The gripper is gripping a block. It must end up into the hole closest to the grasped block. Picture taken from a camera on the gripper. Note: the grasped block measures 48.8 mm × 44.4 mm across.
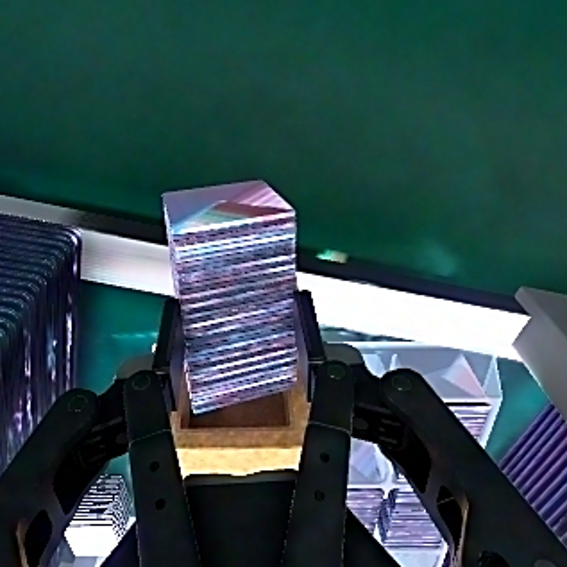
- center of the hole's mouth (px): (235,384)
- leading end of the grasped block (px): (235,366)
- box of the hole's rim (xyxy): [179, 347, 290, 429]
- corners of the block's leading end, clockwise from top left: (180,348), (267,329), (297,387), (193,414)
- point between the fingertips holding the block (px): (238,307)
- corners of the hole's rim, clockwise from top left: (190,349), (282,347), (290,426), (179,429)
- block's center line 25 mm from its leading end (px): (232,324)
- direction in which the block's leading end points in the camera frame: [0.05, 0.94, 0.33]
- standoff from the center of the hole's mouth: 7 mm
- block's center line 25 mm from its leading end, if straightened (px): (233,328)
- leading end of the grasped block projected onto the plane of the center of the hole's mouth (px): (235,376)
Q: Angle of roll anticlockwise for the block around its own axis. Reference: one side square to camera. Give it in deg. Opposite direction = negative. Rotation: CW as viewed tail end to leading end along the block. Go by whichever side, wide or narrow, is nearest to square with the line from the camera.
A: 11.4
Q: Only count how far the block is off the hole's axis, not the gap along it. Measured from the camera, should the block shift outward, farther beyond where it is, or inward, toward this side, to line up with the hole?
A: Inward
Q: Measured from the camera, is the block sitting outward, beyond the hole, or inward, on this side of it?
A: Outward
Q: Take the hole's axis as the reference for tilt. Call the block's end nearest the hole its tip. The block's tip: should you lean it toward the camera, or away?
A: away
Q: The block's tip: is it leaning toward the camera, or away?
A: toward
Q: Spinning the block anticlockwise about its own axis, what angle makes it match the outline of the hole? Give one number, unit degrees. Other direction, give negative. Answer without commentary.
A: -15.4
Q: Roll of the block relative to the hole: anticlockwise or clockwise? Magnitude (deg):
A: 15.4° anticlockwise
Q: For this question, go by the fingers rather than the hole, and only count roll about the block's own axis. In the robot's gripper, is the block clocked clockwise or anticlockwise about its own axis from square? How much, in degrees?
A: 14.3° anticlockwise
